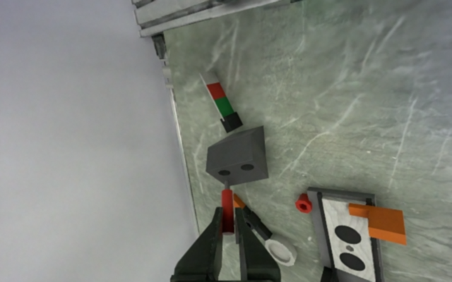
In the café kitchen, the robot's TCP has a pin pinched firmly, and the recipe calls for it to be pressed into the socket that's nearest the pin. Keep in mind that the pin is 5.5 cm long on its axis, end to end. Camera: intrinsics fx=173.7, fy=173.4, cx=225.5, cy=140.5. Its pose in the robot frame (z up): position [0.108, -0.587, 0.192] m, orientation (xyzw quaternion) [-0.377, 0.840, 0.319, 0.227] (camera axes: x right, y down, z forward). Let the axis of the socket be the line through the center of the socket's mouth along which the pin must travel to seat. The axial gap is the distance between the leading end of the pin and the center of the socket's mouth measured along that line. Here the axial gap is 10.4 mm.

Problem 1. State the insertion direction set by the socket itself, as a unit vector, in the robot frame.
[0.70, 0.00, -0.71]
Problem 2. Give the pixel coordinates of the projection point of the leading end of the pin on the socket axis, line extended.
(224, 181)
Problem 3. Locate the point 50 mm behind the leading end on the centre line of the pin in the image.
(227, 228)
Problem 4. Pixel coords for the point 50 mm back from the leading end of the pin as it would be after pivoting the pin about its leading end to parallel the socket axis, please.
(226, 228)
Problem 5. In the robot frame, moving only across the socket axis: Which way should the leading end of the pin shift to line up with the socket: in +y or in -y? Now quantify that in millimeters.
+y, 2.9 mm
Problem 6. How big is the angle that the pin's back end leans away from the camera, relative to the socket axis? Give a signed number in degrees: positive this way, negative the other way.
-4
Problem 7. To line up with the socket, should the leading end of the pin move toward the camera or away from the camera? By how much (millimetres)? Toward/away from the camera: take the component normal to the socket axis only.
Can't tell exactly from this view: probably between 2.0 mm toward and 10.0 mm away. I'd look again from closer, or from another side.
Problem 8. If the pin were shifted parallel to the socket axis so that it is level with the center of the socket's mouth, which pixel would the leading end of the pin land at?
(227, 172)
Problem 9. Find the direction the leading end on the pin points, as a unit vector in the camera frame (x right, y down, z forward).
[-0.01, -0.76, 0.65]
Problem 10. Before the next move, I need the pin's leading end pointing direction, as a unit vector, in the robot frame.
[0.69, 0.07, -0.72]
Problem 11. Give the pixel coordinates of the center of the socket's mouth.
(224, 172)
